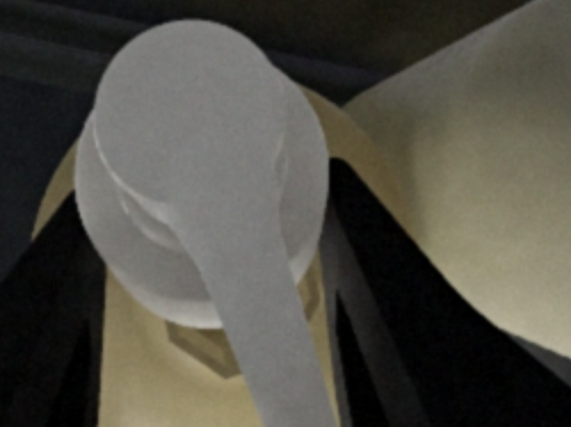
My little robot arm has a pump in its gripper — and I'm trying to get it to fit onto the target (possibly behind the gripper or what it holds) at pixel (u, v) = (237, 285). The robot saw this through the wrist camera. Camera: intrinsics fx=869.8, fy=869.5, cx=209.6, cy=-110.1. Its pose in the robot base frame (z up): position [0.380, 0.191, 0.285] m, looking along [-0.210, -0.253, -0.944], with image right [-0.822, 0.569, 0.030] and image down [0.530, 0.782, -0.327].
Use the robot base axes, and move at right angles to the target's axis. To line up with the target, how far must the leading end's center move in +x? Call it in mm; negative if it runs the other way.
2.8

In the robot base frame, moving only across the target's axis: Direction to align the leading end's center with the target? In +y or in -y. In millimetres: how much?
11.8 mm +y

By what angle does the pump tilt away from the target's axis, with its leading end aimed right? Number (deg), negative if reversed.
5

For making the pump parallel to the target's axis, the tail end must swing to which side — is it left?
No

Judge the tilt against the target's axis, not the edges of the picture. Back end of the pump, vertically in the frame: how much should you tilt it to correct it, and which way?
13°, down

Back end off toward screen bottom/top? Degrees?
Toward screen top, 13°

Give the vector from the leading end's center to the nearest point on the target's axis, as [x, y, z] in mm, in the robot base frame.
[2.8, 11.8, 0.0]

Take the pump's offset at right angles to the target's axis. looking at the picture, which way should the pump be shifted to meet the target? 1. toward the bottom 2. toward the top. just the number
1

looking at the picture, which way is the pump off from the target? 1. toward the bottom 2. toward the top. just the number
2

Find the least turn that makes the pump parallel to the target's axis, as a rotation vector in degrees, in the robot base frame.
[-13, 4, 0]

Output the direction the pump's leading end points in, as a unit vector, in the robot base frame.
[0.06, 0.23, -0.97]
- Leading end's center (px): [209, 203]
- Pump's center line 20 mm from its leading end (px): [200, 163]
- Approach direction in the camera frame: [-0.03, 0.33, 0.94]
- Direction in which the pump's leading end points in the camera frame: [0.05, 0.53, 0.85]

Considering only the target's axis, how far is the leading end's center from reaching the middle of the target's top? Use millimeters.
Hard to tell from nearly end-on: probably 13 to 28 mm. A side view would help.
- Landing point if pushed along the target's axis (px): [206, 202]
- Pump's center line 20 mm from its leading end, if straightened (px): [215, 206]
